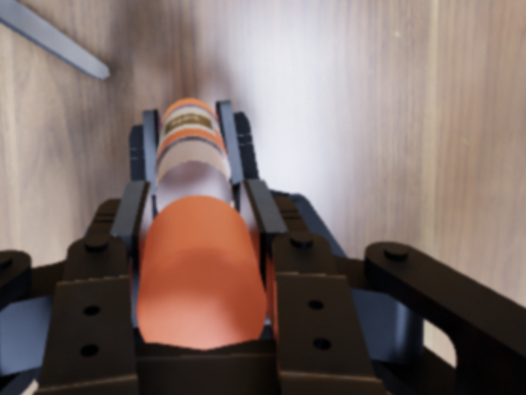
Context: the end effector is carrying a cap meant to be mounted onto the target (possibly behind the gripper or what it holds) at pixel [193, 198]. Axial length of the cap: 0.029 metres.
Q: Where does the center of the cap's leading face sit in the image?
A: [198, 246]
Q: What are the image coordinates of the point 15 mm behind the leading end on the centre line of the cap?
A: [200, 276]
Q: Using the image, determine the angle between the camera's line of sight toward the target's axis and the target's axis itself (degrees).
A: 21°
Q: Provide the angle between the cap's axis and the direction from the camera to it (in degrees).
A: 26°
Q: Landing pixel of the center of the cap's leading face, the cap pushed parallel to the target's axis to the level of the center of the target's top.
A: [195, 203]
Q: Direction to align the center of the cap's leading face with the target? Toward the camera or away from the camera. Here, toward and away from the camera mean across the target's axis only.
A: toward
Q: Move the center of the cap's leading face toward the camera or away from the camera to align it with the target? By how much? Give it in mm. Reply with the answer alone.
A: toward, 1.7 mm
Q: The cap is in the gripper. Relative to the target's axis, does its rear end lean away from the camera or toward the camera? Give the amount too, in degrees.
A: 0°
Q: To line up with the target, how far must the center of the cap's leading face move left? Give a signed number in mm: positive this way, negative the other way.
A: 0.4
